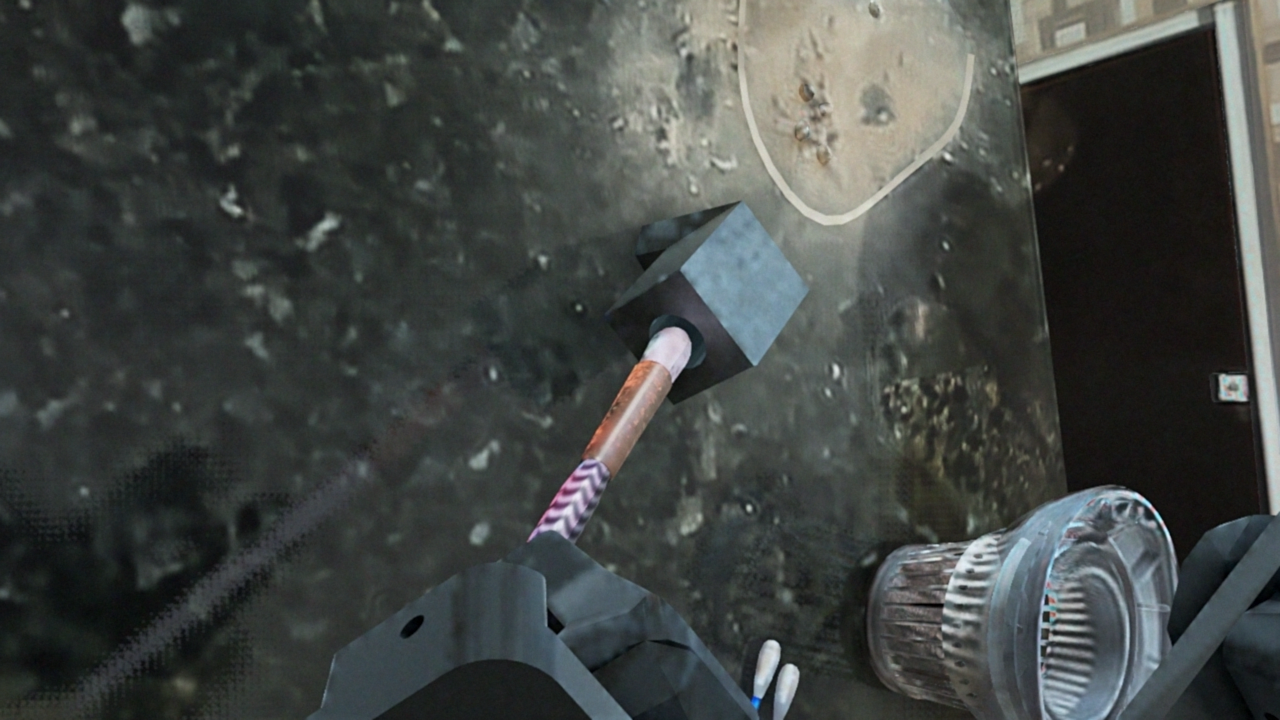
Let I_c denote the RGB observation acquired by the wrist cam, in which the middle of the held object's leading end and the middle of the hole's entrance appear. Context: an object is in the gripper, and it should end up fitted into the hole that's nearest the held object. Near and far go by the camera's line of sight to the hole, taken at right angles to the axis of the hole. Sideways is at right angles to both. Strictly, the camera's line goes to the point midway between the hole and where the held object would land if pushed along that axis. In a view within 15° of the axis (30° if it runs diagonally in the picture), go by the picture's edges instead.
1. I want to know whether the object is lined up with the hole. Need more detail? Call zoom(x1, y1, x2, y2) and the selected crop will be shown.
zoom(620, 250, 780, 410)
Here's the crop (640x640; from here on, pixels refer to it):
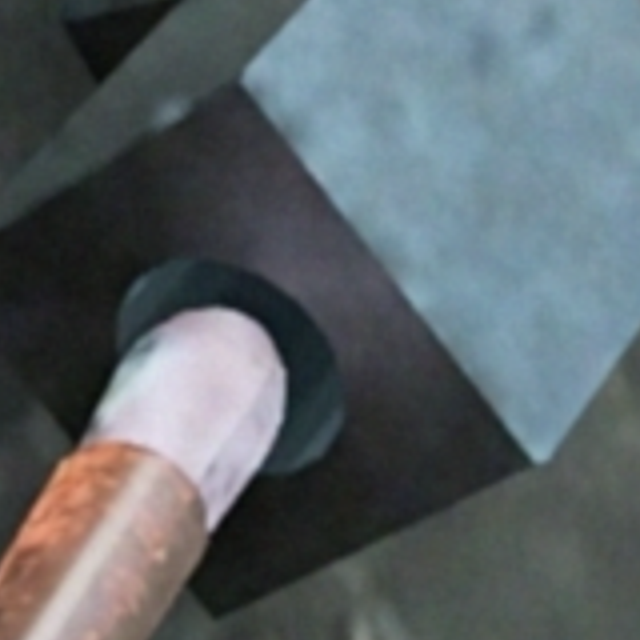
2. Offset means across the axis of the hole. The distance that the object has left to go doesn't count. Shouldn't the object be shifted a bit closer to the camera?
No
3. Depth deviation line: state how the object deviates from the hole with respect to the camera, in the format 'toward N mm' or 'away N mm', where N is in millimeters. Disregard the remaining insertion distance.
toward 3 mm
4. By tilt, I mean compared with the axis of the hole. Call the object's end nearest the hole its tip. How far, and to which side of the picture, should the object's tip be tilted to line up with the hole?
5.6° to the right
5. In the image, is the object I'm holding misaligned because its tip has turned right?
No
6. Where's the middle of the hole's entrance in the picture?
[229, 367]
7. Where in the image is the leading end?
[238, 336]
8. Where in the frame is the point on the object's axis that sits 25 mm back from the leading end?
[69, 610]
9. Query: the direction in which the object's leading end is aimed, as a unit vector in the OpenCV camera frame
[0.39, -0.60, 0.70]
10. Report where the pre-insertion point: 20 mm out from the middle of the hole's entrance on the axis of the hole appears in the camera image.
[73, 557]
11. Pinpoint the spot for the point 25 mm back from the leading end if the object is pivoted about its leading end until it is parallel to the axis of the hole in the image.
[38, 577]
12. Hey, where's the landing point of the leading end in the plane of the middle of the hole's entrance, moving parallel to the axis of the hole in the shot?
[244, 328]
